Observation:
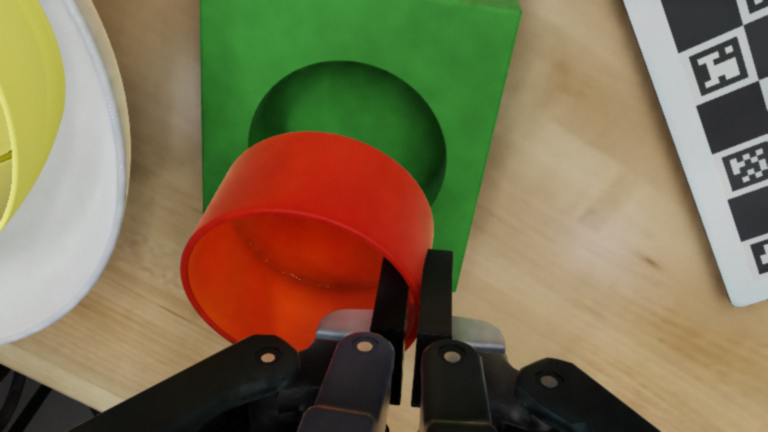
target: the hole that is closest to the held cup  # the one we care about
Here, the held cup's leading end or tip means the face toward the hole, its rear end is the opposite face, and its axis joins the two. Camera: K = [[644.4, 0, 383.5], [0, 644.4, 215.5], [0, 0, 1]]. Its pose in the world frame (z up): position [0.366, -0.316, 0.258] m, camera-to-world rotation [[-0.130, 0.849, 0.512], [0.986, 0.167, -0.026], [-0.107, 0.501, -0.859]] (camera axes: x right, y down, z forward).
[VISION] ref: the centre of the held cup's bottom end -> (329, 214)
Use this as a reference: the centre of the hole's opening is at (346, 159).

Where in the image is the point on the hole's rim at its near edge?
(379, 67)
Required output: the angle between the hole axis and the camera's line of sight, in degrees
26.9 degrees
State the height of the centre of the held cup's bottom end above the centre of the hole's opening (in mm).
31.4 mm
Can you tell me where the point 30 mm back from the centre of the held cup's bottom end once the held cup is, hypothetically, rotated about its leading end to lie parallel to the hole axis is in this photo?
(307, 273)
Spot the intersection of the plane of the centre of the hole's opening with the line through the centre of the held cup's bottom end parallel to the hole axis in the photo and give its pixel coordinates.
(346, 167)
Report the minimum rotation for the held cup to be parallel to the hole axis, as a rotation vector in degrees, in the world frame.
[-2, -13, 0]
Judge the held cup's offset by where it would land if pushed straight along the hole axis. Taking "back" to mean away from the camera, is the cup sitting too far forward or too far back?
too far back
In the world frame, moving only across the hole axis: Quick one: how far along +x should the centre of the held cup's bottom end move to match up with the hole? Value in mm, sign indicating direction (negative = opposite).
-2.9
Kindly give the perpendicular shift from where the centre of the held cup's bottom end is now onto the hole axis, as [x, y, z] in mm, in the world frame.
[-2.9, -0.3, 0.0]
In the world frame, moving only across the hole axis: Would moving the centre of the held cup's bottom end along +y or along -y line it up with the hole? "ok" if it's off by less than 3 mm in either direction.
ok
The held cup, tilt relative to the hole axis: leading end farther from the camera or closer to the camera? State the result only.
closer
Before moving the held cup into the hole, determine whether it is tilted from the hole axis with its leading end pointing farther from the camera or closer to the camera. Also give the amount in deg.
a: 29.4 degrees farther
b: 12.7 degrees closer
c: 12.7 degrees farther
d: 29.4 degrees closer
b
